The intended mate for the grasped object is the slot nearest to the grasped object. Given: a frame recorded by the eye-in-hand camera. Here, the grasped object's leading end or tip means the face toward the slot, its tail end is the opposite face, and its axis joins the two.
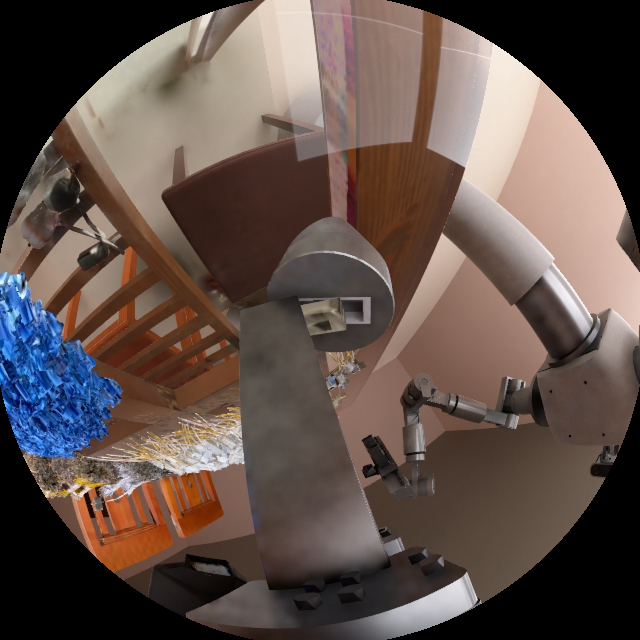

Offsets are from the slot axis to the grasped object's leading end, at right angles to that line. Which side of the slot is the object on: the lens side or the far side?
the far side

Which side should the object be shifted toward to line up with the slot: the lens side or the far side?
the lens side

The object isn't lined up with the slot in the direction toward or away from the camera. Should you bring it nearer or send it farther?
Nearer

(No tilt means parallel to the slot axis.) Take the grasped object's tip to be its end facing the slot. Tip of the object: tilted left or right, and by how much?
Left by 4°

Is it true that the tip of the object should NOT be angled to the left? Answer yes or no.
yes

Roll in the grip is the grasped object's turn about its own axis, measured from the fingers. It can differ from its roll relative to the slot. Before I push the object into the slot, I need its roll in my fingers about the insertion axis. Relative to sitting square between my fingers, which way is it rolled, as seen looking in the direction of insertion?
Counterclockwise

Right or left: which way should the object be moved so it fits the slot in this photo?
right

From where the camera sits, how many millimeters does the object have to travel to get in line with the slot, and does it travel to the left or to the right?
7.1 mm, to the right

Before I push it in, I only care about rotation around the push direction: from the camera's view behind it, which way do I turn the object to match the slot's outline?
Clockwise

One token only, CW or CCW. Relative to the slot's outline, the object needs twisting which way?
CW
